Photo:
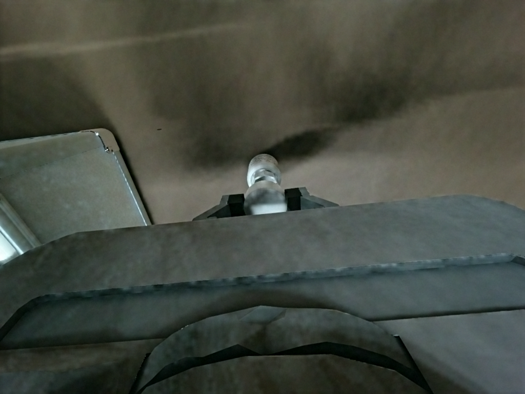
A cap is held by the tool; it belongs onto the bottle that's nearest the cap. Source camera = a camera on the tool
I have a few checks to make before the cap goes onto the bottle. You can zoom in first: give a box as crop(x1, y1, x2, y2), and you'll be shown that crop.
crop(220, 150, 320, 250)
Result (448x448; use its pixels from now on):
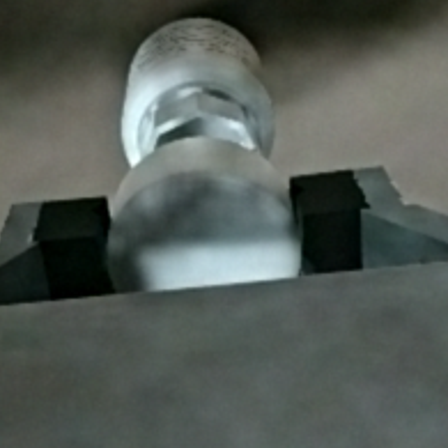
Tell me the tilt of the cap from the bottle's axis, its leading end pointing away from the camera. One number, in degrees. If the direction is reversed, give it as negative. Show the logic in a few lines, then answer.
If it were straight, the cap would be seen about 28° from end-on
It's seen about 27° from end-on
Its tail end leans 28 - 27 = 1° towards the camera, so its leading end points away from the camera
=> +1
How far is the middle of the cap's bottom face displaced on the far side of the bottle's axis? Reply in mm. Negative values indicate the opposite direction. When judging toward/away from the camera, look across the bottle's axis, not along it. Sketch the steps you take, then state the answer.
Leading end at [202, 219], bottle at [200, 168]
Gap along the axis ≈ 29.8 mm
Pushed straight on, it lands at [199, 149]
Its miss has a component of 19.0 px towards the camera
Scale that way ≈ 4.71 px/mm
Offset = 19.0 / 4.71 = 4.0 mm
=> -4.0
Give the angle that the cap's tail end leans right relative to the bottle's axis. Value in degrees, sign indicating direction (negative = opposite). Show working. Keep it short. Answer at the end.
Leading end at [202, 219]
10 mm back along its center line: [203, 249]
If it were straight, that would be at [204, 249]
The difference has a component of 0.6 px left
At about 6.49 px/mm, that's 0.6 / 6.49 = 0.1 mm
Its tail end leans asin(0.1 / 10) = 1° that way, so its leading end points right
=> -1
